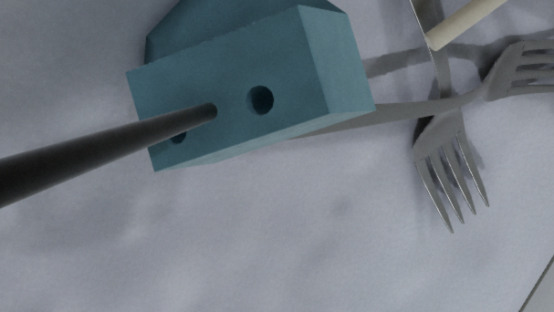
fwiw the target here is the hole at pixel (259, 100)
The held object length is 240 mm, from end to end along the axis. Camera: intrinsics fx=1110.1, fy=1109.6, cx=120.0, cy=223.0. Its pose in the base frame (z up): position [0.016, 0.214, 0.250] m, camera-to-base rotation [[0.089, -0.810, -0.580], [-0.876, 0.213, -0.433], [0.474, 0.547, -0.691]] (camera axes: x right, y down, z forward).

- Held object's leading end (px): (209, 111)
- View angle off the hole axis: 21.1°
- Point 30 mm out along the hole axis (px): (210, 102)
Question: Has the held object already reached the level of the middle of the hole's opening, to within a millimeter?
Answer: No
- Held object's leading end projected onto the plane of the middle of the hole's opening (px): (227, 110)
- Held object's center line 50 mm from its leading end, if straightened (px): (108, 116)
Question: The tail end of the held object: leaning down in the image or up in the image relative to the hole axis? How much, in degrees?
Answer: Down, 4.1°
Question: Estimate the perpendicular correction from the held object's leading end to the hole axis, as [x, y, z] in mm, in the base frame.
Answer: [4.8, -5.2, 5.5]
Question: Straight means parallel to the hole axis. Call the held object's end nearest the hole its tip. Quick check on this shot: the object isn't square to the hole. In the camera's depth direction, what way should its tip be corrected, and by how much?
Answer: Toward the camera, 9.0°
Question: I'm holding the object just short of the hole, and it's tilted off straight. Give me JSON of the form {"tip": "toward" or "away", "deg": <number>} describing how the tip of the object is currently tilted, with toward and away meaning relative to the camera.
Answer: {"tip": "away", "deg": 9.0}
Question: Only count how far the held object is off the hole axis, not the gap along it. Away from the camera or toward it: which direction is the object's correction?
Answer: Toward the camera.
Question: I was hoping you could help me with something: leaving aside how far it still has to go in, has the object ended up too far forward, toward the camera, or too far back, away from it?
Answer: back
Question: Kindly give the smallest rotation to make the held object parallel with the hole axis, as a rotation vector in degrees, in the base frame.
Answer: [-9, 4, 1]
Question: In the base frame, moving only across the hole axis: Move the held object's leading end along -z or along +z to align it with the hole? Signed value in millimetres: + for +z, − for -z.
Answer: 5
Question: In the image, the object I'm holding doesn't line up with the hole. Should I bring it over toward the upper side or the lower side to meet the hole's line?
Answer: upper
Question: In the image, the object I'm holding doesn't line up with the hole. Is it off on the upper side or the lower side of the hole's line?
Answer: lower
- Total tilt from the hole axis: 9.9°
